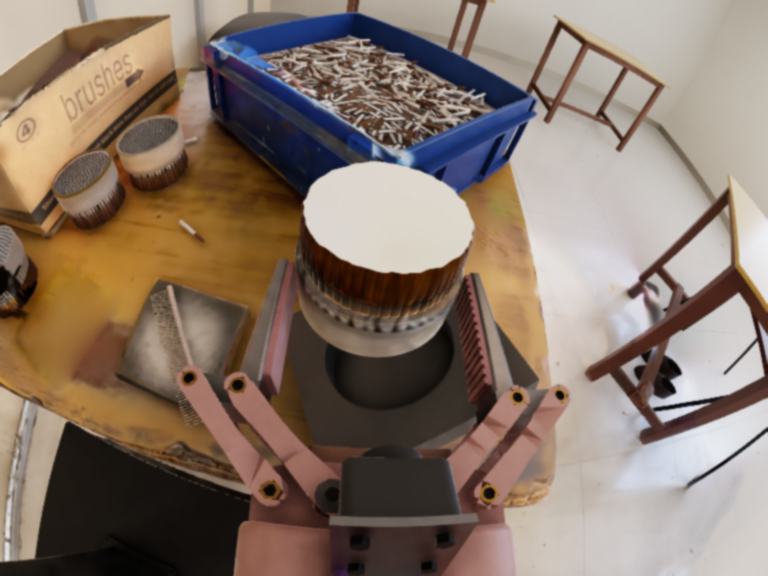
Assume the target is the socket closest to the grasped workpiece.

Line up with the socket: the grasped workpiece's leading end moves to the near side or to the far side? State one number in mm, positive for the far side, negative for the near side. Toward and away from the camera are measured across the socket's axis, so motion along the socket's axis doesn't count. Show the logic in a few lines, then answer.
Leading end at (374, 290), socket at (387, 348)
Gap along the axis ≈ 49.5 mm
Pushed straight in, it lands at (392, 339)
Its miss has a component of 6.5 px to the far side
Scale that way ≈ 1.28 px/mm
Offset = 6.5 / 1.28 = 5.1 mm
Final answer: -5.1

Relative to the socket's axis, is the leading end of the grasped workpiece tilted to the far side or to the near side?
far side

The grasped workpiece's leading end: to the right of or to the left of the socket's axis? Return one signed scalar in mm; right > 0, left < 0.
+4.9

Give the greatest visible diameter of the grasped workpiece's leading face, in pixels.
150

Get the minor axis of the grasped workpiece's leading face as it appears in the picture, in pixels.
119

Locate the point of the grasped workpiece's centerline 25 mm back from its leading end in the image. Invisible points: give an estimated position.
(380, 258)

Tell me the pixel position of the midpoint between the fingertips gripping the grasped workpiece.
(379, 263)

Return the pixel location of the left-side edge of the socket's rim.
(326, 370)
